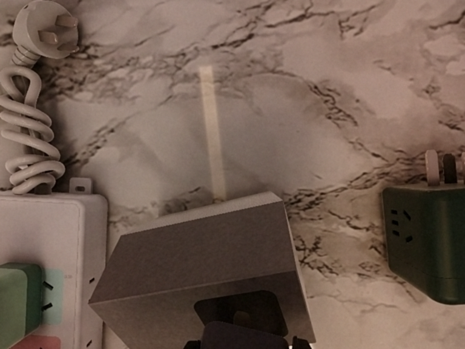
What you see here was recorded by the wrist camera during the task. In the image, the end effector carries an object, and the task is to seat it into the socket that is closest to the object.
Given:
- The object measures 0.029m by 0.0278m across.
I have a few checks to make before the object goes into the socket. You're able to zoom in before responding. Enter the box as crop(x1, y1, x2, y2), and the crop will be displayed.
crop(160, 169, 340, 349)
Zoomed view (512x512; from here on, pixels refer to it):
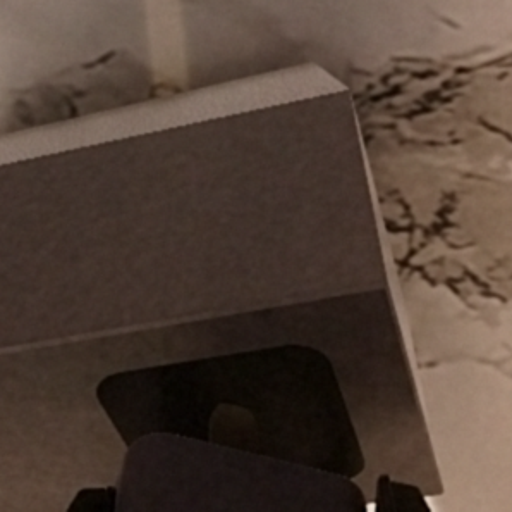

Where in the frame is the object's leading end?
[220, 447]

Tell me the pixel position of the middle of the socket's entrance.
[235, 430]

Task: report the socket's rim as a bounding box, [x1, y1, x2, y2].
[84, 339, 371, 505]

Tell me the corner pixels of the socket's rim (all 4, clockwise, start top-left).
[84, 378], [322, 339], [371, 477], [163, 505]

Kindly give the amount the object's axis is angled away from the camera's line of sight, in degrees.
42 degrees

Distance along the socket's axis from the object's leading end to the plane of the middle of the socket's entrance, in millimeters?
5 mm

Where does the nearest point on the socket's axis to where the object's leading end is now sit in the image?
[235, 465]

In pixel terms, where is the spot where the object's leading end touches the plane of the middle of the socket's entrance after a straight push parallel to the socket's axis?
[220, 413]

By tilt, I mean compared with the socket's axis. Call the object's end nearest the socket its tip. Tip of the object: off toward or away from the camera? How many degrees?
Away, 18°

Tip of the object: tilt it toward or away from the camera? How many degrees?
Toward, 18°

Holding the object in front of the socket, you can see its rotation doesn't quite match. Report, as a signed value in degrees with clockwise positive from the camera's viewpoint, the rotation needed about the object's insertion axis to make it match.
-32 degrees

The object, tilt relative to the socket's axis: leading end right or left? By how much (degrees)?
0 degrees

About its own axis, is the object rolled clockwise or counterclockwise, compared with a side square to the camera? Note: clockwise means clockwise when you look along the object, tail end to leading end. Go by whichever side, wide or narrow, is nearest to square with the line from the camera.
clockwise

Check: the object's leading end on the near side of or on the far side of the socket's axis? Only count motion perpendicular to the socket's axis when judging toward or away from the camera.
near side
